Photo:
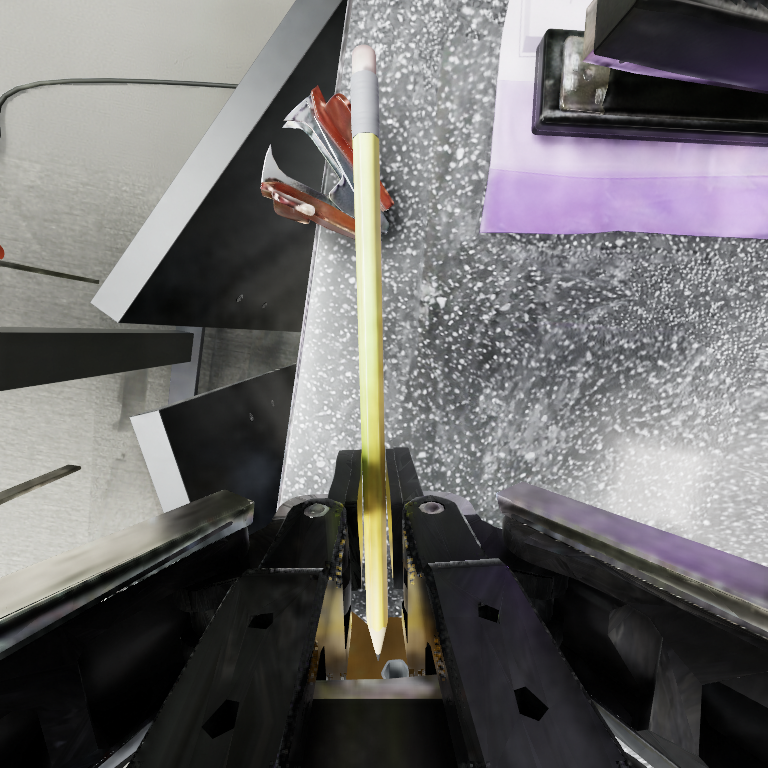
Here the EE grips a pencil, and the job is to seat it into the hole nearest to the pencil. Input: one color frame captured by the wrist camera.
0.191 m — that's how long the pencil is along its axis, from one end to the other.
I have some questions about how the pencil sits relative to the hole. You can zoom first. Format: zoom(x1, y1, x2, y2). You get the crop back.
zoom(290, 540, 450, 700)
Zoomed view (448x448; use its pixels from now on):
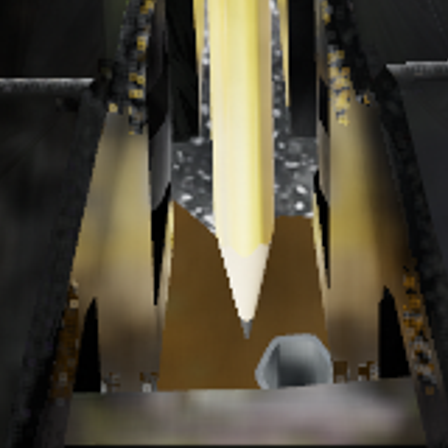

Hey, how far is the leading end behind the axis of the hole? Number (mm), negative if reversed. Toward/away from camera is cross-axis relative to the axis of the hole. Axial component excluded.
-3.4

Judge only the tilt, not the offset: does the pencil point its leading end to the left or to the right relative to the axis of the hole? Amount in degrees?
1.0° left
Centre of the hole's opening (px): [296, 371]
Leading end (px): [247, 336]
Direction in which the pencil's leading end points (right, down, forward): [0.02, 0.99, 0.15]
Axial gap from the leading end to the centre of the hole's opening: 9.6 mm
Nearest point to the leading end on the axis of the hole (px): [294, 308]
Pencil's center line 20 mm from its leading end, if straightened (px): [241, 197]
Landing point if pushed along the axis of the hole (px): [250, 401]
